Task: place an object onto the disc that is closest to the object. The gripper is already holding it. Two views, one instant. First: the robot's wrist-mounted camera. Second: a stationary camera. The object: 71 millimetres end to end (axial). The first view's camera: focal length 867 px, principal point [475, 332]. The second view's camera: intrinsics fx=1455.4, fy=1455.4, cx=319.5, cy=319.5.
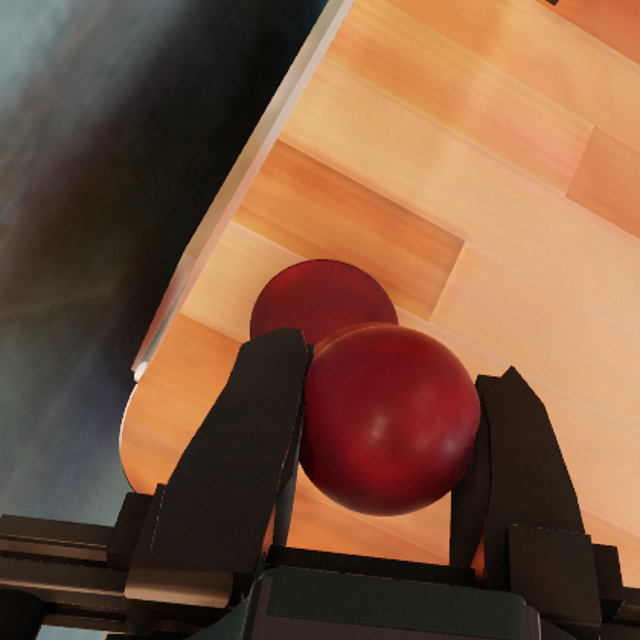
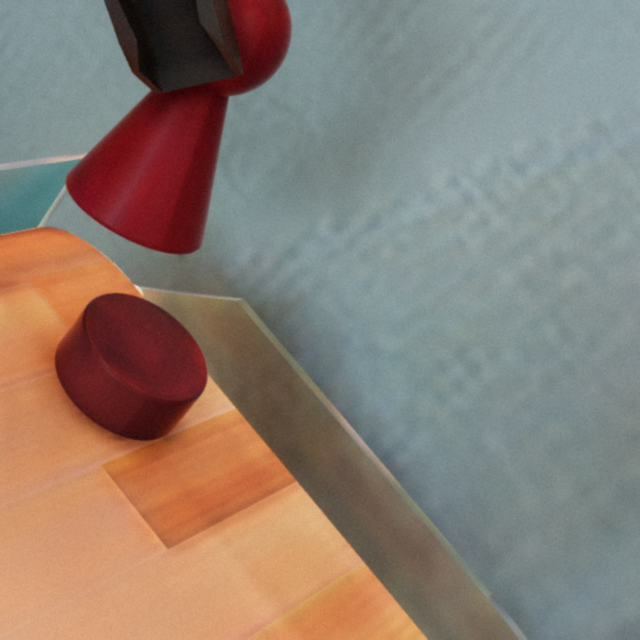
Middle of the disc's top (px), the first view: [327, 330]
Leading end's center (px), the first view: [375, 408]
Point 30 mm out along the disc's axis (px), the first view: [348, 305]
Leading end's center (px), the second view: [133, 213]
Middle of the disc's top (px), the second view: [148, 345]
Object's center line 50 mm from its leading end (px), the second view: [220, 45]
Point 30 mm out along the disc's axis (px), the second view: [206, 273]
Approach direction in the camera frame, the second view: [-0.58, 0.65, 0.50]
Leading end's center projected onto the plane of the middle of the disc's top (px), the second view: [67, 301]
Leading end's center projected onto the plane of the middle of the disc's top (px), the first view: [347, 424]

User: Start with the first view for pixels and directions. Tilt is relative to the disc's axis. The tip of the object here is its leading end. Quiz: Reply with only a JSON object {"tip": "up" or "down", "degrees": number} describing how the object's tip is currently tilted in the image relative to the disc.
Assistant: {"tip": "up", "degrees": 9}

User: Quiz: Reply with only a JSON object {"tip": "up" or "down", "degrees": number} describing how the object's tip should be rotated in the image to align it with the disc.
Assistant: {"tip": "down", "degrees": 9}

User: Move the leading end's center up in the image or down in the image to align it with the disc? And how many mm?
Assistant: Up, 24.7 mm

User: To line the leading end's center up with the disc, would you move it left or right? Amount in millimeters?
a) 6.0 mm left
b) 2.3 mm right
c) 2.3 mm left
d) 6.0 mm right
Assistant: a

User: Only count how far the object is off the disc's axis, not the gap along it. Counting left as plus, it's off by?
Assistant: -6.0 mm

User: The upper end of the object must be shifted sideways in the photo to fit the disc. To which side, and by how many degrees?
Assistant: Right, 10°

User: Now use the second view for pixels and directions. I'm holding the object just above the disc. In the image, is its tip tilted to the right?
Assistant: Yes
